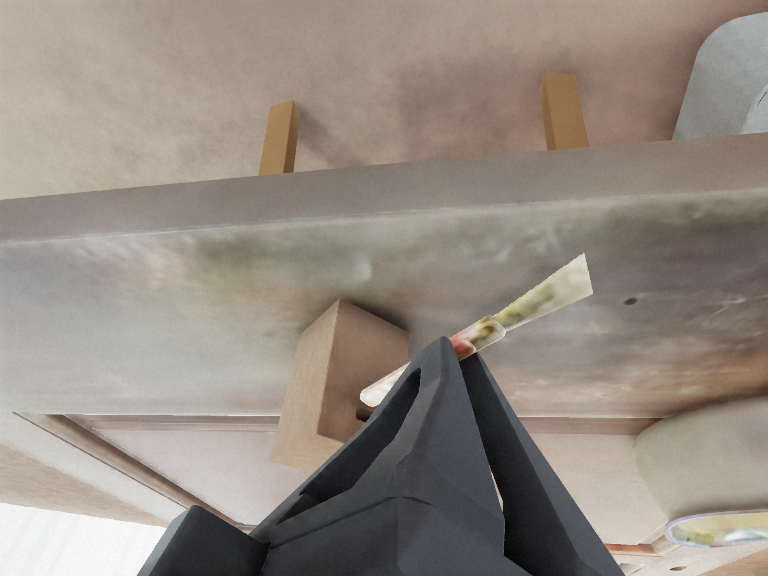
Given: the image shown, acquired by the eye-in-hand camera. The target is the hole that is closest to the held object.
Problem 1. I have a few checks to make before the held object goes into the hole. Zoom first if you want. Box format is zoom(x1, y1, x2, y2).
zoom(300, 350, 400, 450)
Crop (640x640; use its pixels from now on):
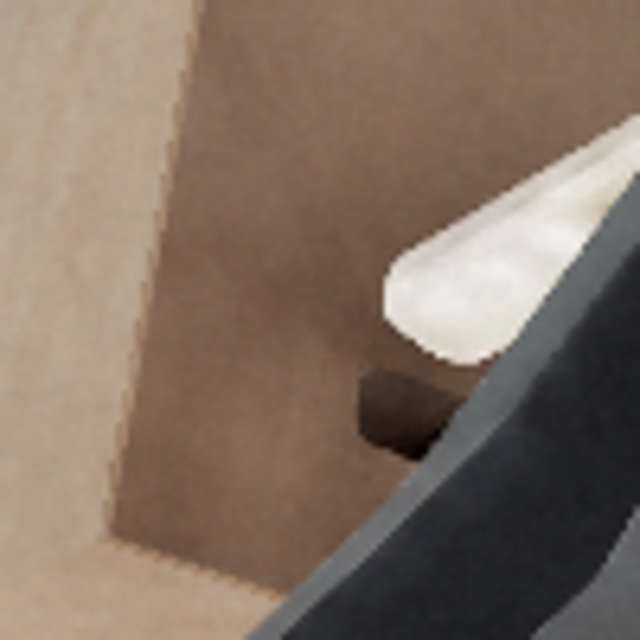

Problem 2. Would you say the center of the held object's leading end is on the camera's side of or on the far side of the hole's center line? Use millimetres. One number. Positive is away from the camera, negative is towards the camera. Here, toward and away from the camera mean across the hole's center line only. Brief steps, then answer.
Leading end at (418, 320), hole at (419, 421)
Gap along the axis ≈ 8.1 mm
Pushed straight in, it lands at (351, 359)
Its miss has a component of 31.9 px towards the camera
Scale that way ≈ 11.58 px/mm
Offset = 31.9 / 11.58 = 2.8 mm
Answer: -2.8

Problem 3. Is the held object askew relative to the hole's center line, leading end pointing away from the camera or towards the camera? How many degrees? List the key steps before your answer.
Leading end at (418, 320)
10 mm back along its center line: (503, 271)
If it were straight, that would be at (506, 268)
The difference has a component of 3.7 px towards the camera
At about 11.68 px/mm, that's 3.7 / 11.68 = 0.3 mm
Its tail end leans asin(0.3 / 10) = 2° that way, so its leading end points away from the camera
Answer: 2 degrees away

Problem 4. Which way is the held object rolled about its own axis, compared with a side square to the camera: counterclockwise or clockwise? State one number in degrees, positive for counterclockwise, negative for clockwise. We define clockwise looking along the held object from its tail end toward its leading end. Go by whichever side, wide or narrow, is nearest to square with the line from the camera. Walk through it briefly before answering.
Across its leading end, its midline runs from (375, 288) to (460, 352)
Square to the camera, that would run from (392, 269) to (444, 371)
So it's rolled about 31° counterclockwise
Answer: 31

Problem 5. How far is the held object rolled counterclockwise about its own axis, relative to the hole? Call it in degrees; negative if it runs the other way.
-17

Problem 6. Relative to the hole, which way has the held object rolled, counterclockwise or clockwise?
Clockwise

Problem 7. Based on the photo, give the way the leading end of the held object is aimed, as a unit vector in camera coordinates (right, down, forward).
[-0.58, 0.49, 0.66]

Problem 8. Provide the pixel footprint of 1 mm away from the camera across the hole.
11.5
